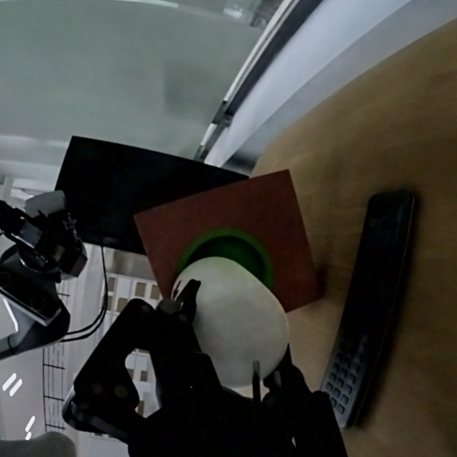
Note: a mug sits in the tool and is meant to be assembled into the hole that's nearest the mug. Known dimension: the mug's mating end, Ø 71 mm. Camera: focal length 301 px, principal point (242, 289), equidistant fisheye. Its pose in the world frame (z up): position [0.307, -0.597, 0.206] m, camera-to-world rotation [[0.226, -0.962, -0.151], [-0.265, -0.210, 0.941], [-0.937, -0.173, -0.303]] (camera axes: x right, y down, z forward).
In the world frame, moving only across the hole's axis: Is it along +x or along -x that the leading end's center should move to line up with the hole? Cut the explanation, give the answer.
+x
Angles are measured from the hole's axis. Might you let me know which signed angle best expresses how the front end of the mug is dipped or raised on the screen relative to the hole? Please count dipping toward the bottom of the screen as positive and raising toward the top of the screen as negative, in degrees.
-2°
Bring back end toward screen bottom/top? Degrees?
Toward screen top, 2°
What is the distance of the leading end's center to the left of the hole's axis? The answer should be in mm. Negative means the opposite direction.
11.6
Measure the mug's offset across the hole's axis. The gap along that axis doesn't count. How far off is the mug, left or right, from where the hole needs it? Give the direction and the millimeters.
11.6 mm left
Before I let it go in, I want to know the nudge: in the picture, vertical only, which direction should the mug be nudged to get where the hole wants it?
Up
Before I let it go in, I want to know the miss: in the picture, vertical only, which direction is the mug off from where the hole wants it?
Down
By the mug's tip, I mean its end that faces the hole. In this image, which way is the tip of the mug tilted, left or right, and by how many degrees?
Right, 2 degrees
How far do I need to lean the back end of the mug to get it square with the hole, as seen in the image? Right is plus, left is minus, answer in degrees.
2°
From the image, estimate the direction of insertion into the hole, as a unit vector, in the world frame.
[0.00, 1.00, 0.00]
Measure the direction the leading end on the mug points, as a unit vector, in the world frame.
[0.05, 1.00, -0.02]
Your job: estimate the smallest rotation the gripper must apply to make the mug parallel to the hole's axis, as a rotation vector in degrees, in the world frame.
[1, 0, 3]
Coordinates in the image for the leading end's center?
(214, 298)
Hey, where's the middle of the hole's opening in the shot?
(226, 279)
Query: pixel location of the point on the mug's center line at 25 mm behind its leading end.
(218, 307)
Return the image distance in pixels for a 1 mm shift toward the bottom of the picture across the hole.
1.2
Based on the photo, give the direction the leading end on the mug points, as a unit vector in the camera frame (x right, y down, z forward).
[-0.23, -0.25, 0.94]
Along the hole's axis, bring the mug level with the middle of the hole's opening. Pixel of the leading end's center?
(213, 297)
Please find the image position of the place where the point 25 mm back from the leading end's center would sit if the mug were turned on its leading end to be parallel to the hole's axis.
(219, 306)
